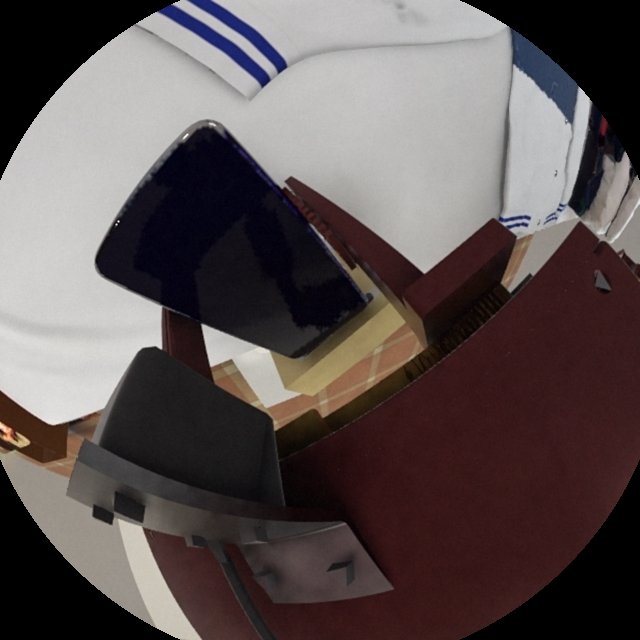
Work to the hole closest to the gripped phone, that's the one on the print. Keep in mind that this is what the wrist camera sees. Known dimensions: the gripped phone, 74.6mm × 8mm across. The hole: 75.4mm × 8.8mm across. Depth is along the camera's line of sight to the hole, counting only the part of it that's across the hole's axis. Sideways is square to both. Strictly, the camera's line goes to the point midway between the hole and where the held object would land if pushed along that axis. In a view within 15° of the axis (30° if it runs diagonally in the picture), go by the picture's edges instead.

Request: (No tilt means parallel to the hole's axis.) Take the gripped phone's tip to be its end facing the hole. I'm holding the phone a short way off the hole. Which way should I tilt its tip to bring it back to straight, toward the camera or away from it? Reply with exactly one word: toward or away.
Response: toward
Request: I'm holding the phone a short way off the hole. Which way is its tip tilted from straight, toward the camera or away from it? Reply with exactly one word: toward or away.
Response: away
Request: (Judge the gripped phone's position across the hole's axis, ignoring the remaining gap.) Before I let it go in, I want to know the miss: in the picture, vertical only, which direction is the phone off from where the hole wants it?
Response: Down
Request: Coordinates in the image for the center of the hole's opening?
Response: (335,325)
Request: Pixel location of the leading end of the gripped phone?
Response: (331,331)
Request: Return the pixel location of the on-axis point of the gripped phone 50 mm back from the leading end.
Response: (296,307)
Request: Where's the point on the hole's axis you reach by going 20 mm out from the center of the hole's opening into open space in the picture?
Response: (322,315)
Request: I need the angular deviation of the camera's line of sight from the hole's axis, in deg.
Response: 37 deg
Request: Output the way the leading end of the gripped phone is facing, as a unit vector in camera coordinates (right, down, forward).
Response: [0.46, 0.33, 0.83]
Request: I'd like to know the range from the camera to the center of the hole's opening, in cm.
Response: 19.0 cm
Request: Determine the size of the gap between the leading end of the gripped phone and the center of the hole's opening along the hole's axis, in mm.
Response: 3 mm
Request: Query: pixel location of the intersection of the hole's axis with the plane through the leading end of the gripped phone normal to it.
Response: (334,324)
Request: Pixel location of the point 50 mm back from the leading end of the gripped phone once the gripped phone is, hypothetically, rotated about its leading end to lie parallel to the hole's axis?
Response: (291,303)
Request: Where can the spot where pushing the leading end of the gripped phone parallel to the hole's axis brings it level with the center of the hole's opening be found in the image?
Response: (333,332)
